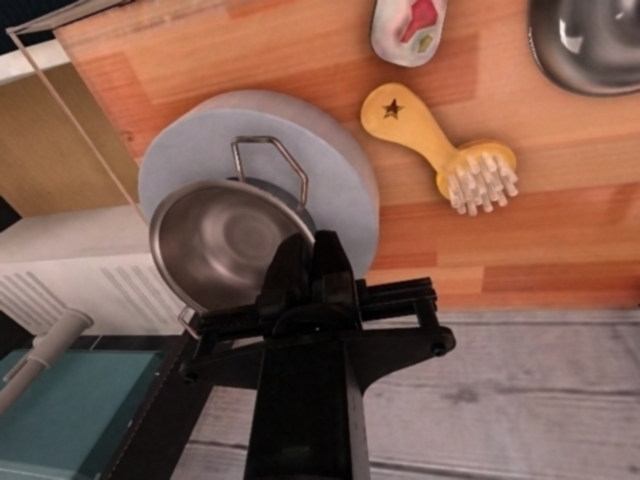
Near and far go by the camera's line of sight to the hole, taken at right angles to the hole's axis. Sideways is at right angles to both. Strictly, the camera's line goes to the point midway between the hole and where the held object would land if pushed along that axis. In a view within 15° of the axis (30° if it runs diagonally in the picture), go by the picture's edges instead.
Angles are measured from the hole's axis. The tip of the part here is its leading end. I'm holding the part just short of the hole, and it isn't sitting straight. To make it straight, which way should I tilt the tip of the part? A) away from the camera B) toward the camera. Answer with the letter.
B
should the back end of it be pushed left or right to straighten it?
right
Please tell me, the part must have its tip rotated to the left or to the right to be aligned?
To the left.
